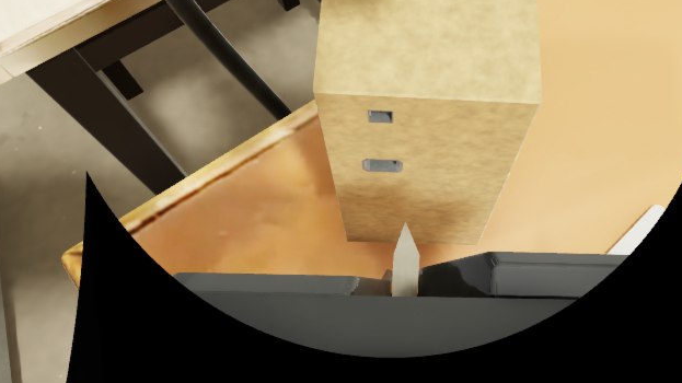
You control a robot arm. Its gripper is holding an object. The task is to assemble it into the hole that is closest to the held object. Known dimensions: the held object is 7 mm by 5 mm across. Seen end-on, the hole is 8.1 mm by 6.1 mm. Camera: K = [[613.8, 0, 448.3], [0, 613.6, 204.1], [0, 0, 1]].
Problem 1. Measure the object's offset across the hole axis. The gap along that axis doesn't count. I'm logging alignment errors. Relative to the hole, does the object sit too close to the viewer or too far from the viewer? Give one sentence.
It sits too far from the viewer.
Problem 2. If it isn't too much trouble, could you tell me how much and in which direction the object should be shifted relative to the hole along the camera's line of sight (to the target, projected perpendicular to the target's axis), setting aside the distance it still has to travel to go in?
3 mm toward the camera
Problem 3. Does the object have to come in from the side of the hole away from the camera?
Yes
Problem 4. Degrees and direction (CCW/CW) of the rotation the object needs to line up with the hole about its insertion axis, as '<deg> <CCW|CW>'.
8 CCW
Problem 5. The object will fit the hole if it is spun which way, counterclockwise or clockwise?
counterclockwise
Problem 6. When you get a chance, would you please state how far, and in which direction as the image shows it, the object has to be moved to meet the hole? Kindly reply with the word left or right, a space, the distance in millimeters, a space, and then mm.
left 6 mm
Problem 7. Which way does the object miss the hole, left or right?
right
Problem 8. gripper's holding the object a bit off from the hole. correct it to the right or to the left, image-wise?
to the left
